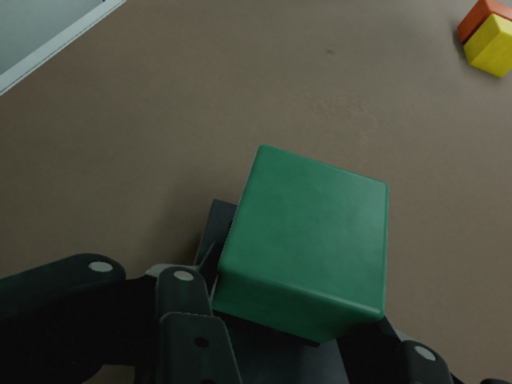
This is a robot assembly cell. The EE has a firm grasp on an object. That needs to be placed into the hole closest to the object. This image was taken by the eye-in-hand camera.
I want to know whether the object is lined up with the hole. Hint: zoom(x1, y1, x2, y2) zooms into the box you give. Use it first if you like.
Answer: zoom(100, 114, 370, 384)
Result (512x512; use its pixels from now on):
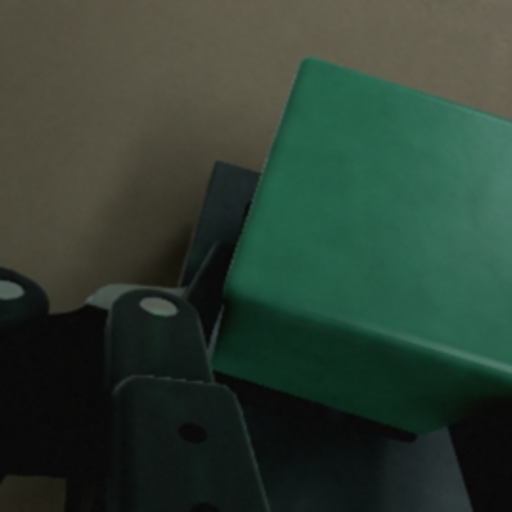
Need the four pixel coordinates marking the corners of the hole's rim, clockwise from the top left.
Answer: [247, 199], [423, 249], [416, 444], [202, 394]
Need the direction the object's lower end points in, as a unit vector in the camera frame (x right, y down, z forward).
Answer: [-0.17, 0.53, 0.83]
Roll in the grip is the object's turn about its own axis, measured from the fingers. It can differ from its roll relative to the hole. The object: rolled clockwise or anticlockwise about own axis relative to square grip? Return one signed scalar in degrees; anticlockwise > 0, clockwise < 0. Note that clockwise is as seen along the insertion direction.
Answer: 0
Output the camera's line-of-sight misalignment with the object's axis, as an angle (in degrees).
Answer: 24
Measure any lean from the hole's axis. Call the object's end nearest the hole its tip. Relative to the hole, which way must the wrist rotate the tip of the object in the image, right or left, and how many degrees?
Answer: Left, 6 degrees
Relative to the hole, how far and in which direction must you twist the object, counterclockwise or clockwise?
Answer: Twist it 5° counterclockwise.
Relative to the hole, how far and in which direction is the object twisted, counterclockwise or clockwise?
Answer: It's twisted 5° clockwise.
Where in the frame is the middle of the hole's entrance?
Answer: [325, 313]
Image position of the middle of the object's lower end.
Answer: [340, 296]
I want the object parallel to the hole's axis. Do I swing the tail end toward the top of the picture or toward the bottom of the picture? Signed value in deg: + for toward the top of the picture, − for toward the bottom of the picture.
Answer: +2
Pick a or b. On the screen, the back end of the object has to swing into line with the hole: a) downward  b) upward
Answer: b
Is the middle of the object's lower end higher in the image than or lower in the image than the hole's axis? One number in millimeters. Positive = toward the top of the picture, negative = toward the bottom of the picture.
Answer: +0.4
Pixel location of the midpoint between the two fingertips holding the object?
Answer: [346, 318]
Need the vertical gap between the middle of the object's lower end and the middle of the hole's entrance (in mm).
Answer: 10.3
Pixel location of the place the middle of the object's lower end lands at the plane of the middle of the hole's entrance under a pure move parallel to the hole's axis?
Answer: [326, 311]
